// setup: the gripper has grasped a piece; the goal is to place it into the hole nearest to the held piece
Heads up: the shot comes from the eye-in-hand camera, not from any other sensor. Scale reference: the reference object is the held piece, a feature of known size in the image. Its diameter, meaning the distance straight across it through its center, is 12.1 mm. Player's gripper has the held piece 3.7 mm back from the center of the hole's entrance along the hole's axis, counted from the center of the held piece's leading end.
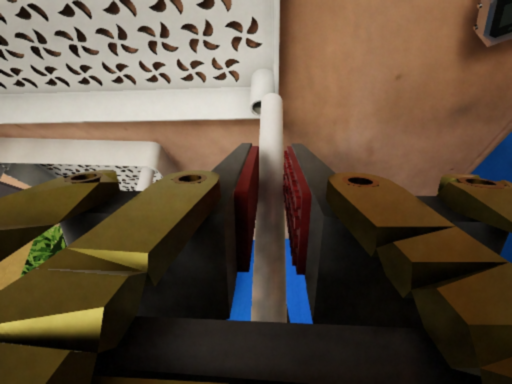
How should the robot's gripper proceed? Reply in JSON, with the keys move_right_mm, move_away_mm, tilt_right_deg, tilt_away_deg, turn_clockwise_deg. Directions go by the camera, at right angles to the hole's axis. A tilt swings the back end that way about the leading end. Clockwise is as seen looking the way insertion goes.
{"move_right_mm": -5.3, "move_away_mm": 10.0, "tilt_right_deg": 0, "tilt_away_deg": 9, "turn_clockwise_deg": 0}
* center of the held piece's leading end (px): [271, 101]
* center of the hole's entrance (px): [262, 108]
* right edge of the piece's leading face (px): [282, 101]
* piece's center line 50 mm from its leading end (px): [270, 172]
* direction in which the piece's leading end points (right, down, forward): [0.04, -0.85, 0.52]
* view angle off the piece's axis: 38.5°
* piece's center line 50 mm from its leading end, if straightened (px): [270, 180]
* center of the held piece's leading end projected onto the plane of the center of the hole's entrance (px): [271, 96]
